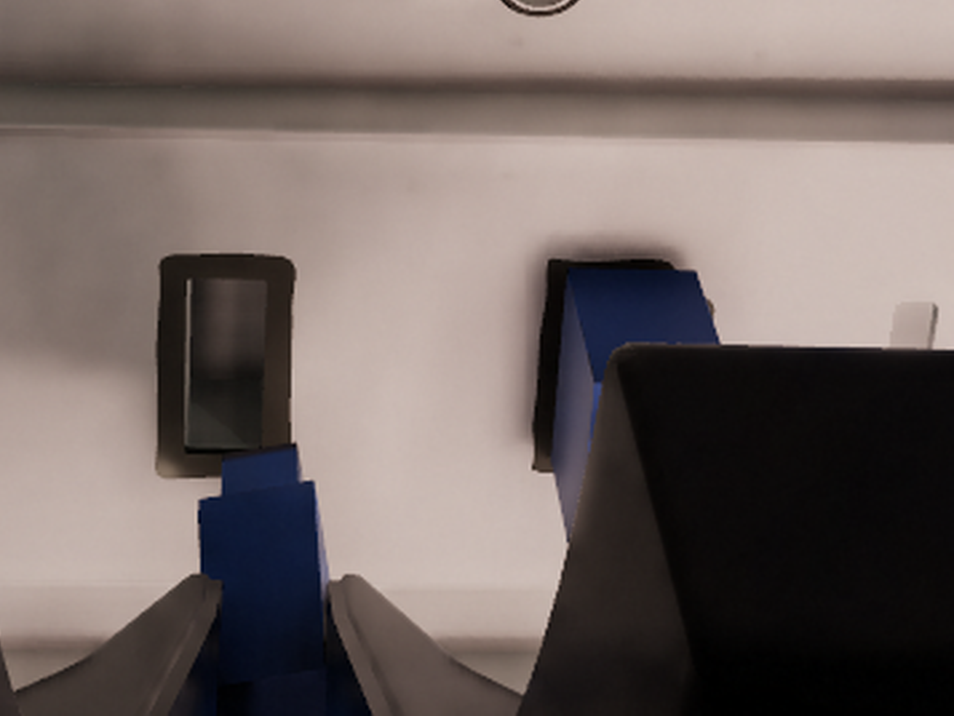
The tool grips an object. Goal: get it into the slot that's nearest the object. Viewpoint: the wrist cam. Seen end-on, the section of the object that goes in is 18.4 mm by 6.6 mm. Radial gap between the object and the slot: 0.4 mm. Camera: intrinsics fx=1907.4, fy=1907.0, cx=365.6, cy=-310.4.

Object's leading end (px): [276, 548]
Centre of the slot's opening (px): [224, 368]
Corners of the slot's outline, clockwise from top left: [185, 277], [267, 278], [262, 455], [182, 454]
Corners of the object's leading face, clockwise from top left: [222, 453], [297, 441], [329, 641], [254, 654]
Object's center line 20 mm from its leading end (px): [274, 689]
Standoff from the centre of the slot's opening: 15.3 mm
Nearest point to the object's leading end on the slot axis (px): [218, 483]
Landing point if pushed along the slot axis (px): [277, 429]

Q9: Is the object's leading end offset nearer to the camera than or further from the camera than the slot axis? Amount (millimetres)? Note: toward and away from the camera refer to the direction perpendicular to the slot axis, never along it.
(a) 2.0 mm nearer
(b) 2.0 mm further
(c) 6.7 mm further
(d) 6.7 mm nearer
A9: c

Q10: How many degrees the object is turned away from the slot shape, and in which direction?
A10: 10° counterclockwise

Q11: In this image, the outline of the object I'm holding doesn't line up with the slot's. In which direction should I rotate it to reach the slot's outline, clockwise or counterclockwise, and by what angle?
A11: Clockwise, 10°.

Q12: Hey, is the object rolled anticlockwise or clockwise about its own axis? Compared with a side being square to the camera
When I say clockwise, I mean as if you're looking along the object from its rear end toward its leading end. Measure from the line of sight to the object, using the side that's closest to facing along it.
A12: Anticlockwise

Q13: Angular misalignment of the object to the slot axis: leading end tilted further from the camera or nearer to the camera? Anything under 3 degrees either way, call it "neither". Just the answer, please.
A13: Further

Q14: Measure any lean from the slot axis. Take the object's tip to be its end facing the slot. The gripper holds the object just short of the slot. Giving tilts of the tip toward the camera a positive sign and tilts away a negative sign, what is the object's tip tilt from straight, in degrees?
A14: -13°
